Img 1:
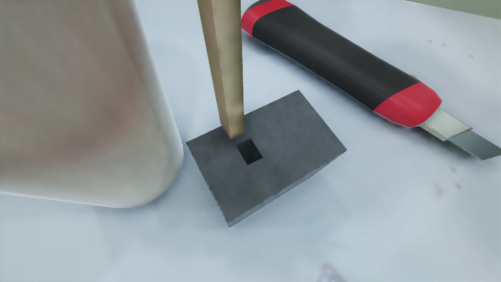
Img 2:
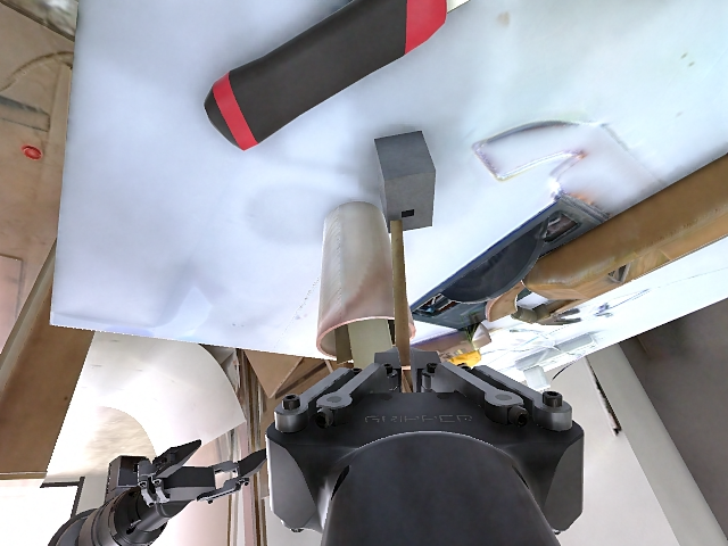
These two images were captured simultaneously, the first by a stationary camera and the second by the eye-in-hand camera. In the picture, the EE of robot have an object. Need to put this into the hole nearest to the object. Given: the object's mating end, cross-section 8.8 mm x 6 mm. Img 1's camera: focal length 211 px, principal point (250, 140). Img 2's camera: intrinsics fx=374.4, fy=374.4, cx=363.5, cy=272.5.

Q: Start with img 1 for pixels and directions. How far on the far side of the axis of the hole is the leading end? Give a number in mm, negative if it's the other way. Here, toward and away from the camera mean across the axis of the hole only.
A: 6.9
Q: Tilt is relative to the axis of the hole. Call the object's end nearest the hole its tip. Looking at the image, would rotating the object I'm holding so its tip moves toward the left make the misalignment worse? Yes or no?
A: No
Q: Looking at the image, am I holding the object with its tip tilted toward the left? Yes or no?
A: No
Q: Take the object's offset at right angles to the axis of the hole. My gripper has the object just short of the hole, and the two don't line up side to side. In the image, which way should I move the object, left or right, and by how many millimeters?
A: Right, 7.5 mm
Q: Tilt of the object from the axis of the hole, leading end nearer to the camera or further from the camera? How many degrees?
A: Nearer, 7°
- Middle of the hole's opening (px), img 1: (249, 151)
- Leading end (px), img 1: (232, 128)
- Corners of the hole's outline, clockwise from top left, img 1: (235, 145), (250, 137), (263, 157), (247, 165)
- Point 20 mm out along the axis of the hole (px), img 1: (253, 128)
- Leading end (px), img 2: (396, 222)
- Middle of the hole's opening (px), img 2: (407, 213)
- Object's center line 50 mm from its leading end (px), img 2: (399, 279)
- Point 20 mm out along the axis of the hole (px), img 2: (413, 233)
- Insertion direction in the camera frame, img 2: [-0.14, -0.82, 0.56]
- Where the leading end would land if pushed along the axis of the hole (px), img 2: (394, 217)
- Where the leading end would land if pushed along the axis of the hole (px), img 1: (232, 134)
